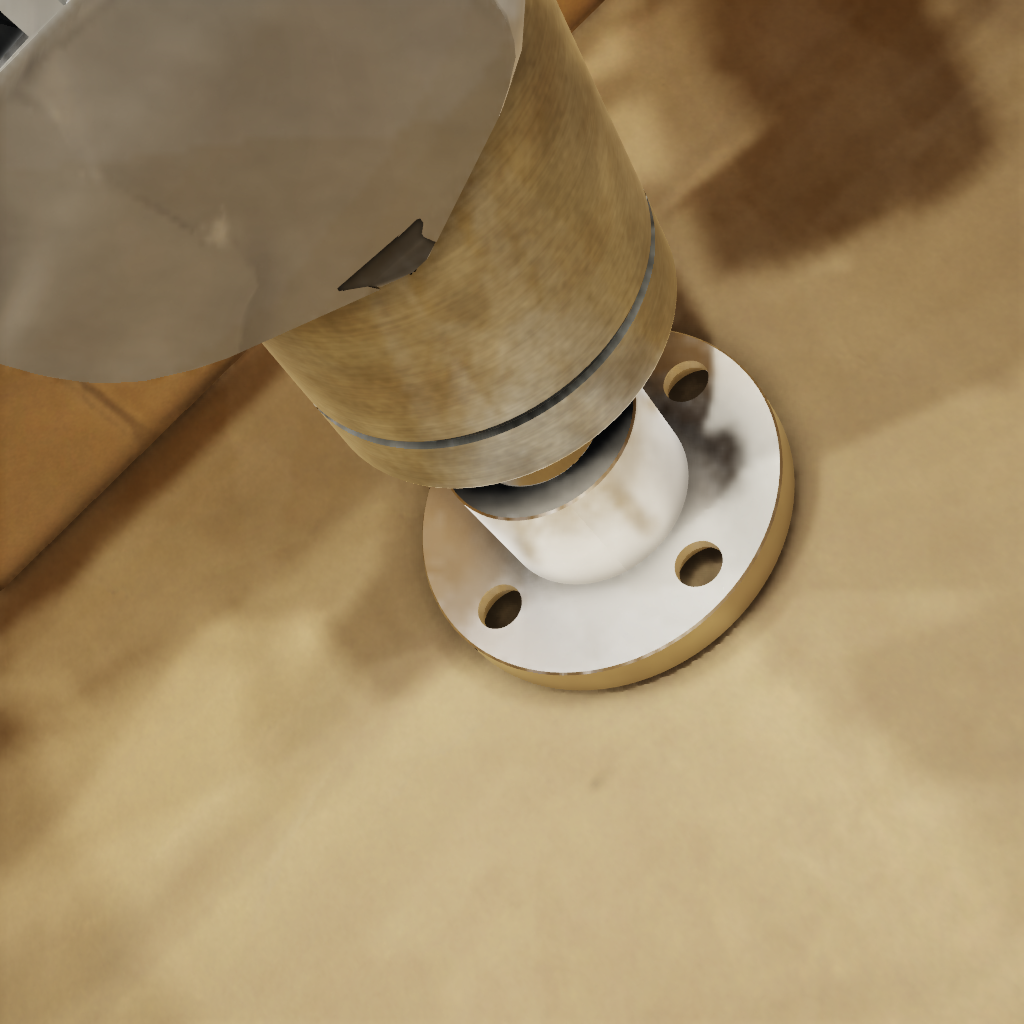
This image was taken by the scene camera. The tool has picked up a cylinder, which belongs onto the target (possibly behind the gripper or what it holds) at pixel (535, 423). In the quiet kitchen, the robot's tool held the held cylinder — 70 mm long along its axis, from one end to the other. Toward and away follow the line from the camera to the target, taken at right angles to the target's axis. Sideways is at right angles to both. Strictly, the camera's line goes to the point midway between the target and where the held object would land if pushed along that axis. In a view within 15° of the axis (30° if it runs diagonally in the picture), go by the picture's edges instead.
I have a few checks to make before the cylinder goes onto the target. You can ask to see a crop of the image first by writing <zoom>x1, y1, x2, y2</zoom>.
<zoom>180, 10, 760, 590</zoom>
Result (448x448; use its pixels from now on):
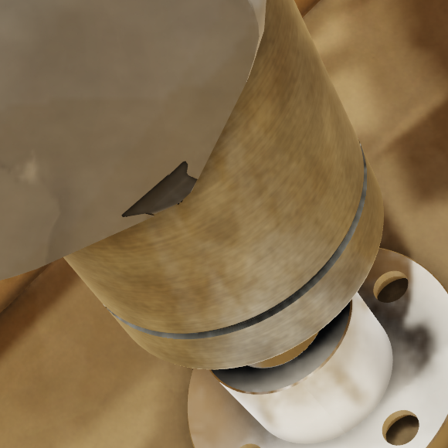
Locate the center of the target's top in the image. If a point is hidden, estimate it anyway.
(274, 319)
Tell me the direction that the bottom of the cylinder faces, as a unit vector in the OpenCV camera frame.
[0.35, 0.48, 0.80]
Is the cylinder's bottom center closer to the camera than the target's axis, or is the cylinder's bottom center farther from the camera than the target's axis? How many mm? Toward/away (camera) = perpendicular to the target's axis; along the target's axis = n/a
farther, 14.5 mm
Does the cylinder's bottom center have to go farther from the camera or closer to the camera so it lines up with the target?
closer
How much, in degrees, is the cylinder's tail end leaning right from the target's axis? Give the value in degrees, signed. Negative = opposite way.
4
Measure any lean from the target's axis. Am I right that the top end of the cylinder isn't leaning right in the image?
No
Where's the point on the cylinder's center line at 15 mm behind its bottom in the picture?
(211, 192)
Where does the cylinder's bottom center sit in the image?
(243, 243)
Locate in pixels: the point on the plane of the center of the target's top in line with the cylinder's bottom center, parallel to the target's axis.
(253, 255)
